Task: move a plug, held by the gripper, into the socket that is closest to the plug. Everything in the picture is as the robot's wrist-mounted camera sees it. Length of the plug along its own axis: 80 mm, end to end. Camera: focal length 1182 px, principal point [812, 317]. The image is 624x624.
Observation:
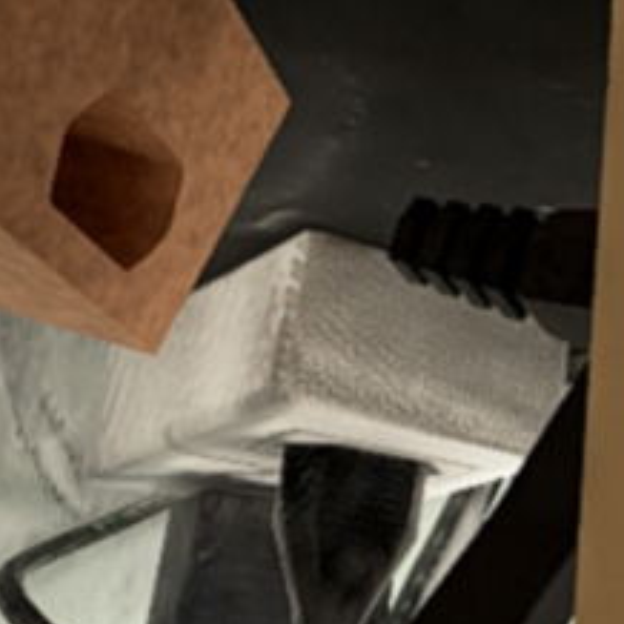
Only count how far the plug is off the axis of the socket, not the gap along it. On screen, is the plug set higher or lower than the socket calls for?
higher
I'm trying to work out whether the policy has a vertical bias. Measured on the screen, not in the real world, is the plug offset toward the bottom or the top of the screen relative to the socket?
Top
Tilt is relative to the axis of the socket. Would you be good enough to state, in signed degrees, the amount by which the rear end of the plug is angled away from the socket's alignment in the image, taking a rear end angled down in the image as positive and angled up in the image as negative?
-3°
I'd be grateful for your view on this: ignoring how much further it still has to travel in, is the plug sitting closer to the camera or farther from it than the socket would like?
farther
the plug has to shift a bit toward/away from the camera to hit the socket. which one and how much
toward, 13 mm
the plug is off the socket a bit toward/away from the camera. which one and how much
away, 13 mm
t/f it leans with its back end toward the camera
true
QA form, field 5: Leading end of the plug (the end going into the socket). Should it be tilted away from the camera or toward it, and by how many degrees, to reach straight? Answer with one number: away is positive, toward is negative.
-10°
